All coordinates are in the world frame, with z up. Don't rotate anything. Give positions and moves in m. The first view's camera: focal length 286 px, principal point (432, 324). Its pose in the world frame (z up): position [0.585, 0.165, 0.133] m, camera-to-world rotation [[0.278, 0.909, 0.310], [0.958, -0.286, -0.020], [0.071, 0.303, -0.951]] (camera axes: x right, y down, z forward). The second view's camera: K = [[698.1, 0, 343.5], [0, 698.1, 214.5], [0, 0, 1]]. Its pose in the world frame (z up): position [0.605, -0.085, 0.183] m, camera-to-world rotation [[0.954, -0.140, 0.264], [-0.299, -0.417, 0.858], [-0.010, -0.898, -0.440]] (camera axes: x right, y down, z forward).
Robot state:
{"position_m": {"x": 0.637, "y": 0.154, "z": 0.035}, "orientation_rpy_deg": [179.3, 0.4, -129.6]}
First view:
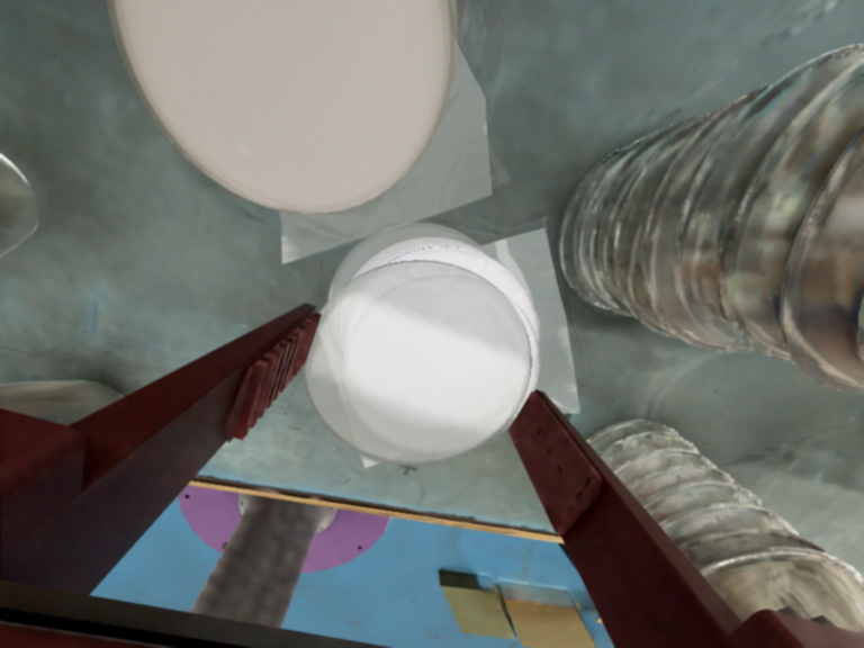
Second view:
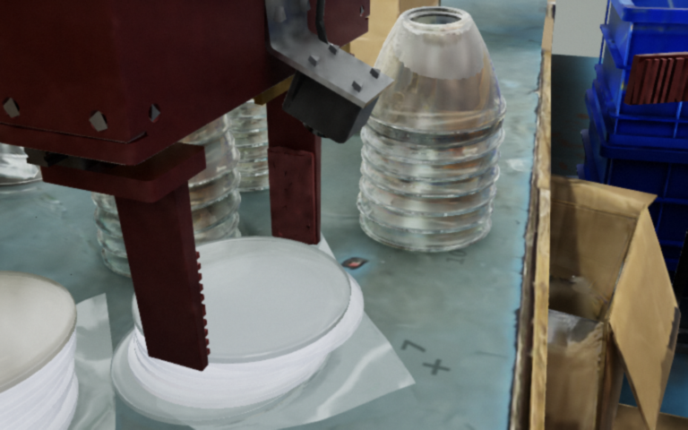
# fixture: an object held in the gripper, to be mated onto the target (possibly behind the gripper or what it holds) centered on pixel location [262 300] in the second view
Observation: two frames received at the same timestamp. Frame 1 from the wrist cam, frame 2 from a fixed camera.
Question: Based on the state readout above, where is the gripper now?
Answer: {"x": 0.637, "y": 0.154, "z": 0.035}
